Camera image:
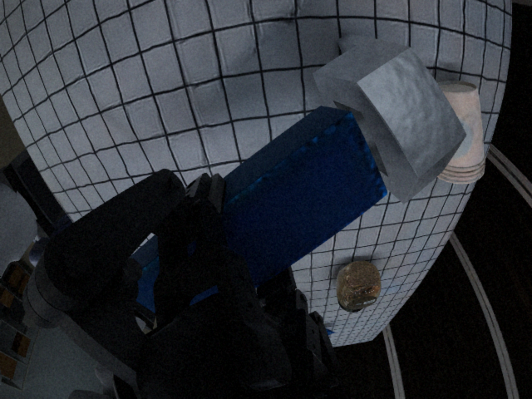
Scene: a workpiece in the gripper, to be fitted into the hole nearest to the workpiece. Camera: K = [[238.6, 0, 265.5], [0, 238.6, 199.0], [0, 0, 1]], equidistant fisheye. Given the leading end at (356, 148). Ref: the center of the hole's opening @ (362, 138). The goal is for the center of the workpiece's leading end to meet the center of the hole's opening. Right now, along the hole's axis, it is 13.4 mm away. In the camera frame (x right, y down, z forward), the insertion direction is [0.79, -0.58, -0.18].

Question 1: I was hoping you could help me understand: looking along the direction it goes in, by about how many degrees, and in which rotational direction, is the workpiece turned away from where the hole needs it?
7° counterclockwise
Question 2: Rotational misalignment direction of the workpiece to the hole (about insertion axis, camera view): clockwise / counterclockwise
counterclockwise
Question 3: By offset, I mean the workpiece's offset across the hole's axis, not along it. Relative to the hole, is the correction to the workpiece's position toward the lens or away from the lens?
Away from the lens
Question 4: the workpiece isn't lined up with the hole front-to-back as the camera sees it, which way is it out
forward, toward the camera
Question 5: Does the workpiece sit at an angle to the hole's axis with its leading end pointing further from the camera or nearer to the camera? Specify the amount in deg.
Further, 4°
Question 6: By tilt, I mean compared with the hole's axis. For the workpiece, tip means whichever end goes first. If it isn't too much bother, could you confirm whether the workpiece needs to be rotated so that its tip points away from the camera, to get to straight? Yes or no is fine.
No
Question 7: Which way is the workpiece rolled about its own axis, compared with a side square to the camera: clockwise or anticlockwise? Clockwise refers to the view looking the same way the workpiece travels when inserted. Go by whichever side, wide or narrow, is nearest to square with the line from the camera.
Clockwise
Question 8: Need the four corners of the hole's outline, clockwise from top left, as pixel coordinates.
(332, 100), (361, 112), (389, 178), (362, 157)
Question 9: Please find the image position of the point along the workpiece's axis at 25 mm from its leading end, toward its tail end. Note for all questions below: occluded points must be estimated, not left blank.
(322, 173)
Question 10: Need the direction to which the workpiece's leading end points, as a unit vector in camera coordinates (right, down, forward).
[0.80, -0.59, -0.11]
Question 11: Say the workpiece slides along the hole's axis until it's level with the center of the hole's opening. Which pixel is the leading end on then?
(374, 134)
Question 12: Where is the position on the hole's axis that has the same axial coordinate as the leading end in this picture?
(347, 150)
